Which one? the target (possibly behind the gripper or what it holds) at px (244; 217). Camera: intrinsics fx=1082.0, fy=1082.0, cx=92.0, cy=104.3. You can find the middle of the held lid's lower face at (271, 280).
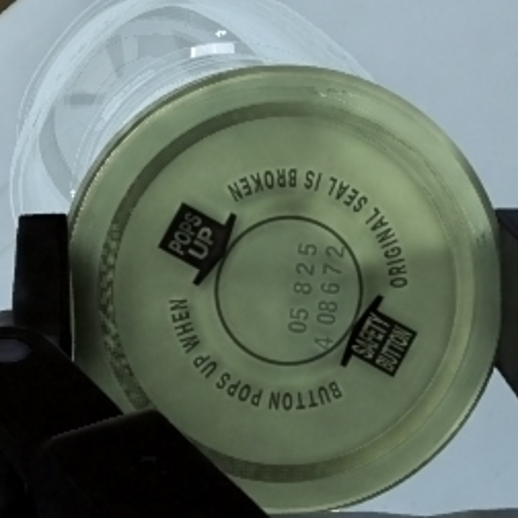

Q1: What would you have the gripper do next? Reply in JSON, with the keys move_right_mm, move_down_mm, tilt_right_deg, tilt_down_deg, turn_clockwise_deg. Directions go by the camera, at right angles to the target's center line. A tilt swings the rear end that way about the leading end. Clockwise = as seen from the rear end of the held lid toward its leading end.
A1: {"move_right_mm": 2.2, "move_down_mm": -2.8, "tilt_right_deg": 0, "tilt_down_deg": 5, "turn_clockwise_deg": 0}
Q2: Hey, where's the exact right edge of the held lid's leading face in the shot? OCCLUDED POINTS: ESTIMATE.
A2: (481, 277)
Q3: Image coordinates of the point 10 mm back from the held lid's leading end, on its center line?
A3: (286, 291)
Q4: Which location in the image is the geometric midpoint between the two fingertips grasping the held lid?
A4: (265, 250)
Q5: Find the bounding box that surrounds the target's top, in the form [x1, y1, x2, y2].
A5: [85, 59, 399, 371]
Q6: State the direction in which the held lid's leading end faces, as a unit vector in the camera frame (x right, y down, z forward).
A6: [-0.05, 0.00, 1.00]
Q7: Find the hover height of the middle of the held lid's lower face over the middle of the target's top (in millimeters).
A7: 34.8 mm
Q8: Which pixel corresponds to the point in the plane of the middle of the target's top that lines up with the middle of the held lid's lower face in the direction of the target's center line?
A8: (232, 232)
